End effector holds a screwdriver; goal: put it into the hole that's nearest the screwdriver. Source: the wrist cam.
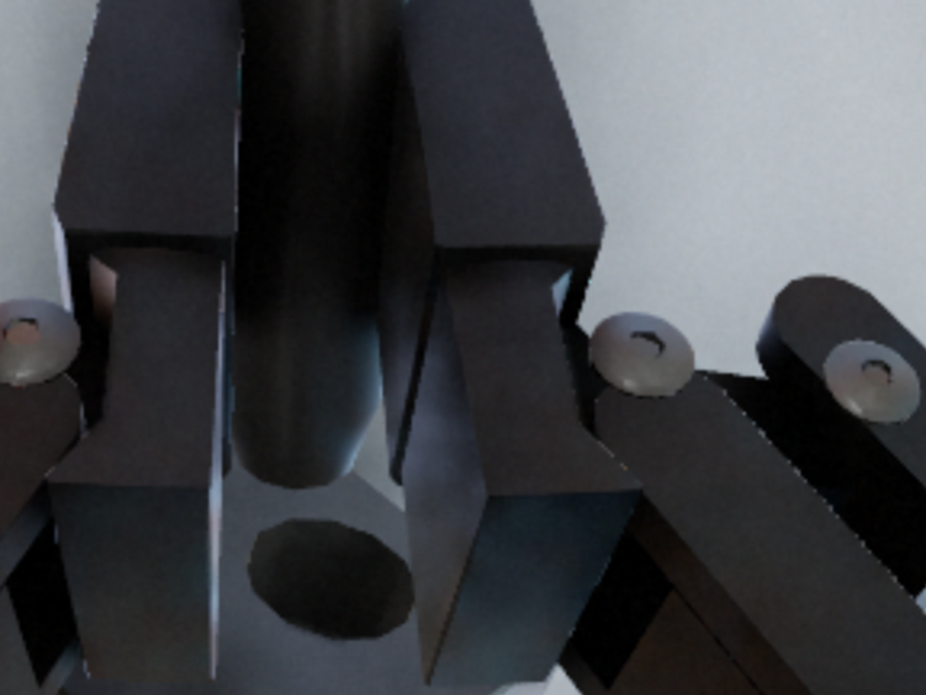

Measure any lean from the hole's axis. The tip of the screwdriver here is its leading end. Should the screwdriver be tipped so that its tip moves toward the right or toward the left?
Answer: Its tip should move toward the left.
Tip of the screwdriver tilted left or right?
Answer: Right
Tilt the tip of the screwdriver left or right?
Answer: Left
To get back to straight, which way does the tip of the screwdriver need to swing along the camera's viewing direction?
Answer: Toward the camera
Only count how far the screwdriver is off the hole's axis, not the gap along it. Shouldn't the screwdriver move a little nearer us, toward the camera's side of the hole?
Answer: No
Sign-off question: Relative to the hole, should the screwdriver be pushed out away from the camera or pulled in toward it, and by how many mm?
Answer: Out away from the camera, 2.6 mm
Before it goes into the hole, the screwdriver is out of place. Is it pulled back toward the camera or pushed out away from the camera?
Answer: Pulled back
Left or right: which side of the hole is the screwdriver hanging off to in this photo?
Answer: left
